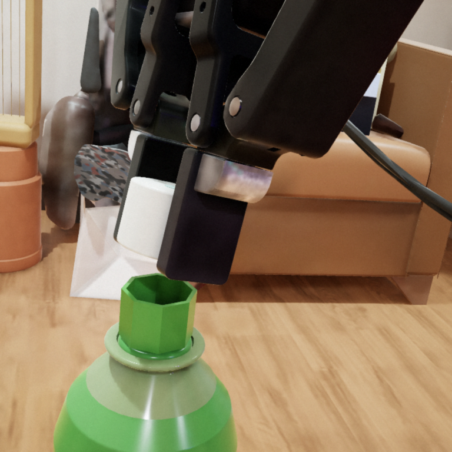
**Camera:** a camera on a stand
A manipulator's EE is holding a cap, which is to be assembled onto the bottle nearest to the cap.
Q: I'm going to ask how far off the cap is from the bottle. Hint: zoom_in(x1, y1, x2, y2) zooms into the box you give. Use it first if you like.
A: zoom_in(80, 200, 220, 340)
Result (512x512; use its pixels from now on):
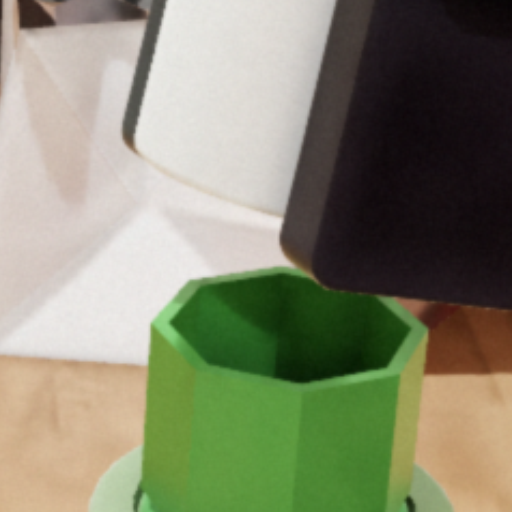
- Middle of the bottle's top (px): [291, 325]
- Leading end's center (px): [301, 186]
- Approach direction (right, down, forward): [-0.11, 0.93, 0.35]
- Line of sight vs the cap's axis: 78 degrees
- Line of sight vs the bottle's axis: 63 degrees
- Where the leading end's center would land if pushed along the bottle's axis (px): [289, 328]
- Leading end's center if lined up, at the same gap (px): [303, 183]

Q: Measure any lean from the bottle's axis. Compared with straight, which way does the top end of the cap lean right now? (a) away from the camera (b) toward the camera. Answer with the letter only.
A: a

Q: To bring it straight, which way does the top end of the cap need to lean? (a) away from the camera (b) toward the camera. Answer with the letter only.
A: b

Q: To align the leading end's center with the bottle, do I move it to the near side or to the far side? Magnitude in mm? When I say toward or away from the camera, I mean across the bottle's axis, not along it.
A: 0.6 mm to the far side

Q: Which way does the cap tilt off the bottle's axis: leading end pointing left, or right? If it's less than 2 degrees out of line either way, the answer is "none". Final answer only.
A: Left

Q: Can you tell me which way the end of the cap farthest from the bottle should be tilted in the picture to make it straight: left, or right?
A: Left
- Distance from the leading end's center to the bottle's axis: 0.6 mm
